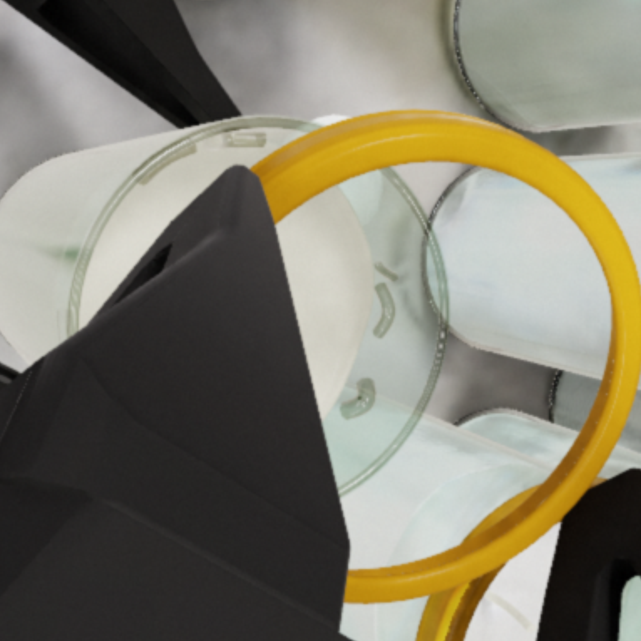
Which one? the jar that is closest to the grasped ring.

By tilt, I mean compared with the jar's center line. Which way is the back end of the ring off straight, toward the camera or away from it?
Toward the camera, by 4°.
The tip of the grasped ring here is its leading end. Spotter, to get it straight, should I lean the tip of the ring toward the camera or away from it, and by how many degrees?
Toward the camera, 4°
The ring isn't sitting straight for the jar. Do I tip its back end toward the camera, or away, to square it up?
Away
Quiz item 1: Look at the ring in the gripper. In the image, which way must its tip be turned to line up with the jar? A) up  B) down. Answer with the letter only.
B
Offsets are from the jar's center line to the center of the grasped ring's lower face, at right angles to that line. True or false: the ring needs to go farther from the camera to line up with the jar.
False
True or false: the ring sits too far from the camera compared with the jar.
True
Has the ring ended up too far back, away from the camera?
Yes
